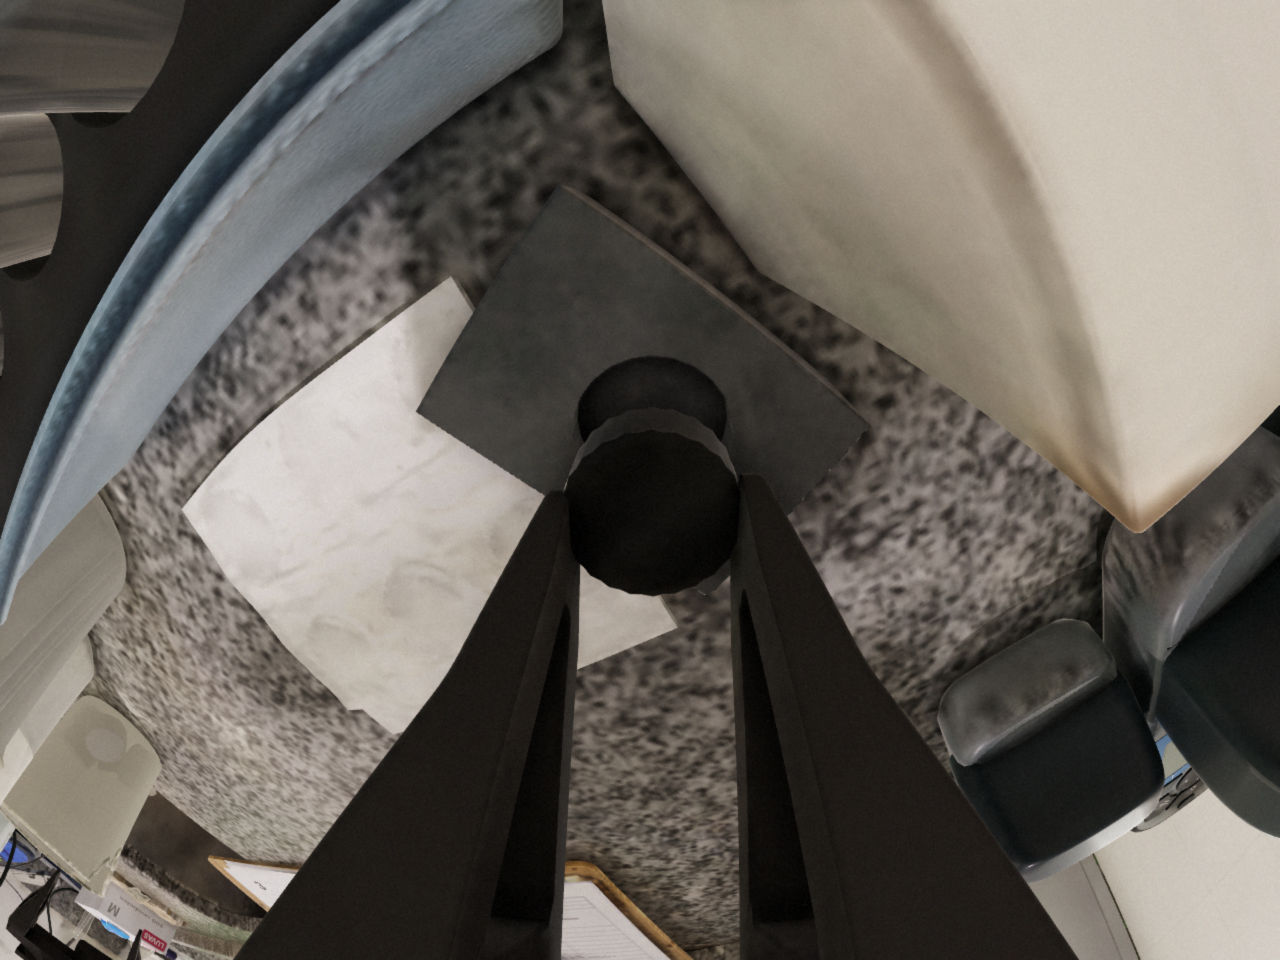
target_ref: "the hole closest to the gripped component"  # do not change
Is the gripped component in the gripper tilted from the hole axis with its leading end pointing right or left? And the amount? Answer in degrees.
0°
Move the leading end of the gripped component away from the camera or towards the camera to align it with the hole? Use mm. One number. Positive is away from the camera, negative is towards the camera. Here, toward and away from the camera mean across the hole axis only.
-4
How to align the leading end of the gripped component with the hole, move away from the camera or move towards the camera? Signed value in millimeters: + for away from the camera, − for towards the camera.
-4
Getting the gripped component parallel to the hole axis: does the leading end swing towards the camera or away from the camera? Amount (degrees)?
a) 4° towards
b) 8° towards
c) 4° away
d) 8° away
a
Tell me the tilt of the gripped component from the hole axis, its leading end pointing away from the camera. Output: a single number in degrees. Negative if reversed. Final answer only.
4
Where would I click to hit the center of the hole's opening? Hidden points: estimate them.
(652, 433)
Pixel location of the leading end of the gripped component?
(652, 484)
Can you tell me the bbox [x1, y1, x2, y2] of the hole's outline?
[572, 355, 732, 504]
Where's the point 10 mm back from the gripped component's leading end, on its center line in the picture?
(652, 512)
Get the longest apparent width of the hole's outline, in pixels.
161 px
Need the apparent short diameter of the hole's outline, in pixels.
148 px
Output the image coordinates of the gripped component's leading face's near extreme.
(651, 404)
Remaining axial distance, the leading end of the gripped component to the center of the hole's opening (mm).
11 mm
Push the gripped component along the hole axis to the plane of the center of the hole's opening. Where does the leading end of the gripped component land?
(652, 455)
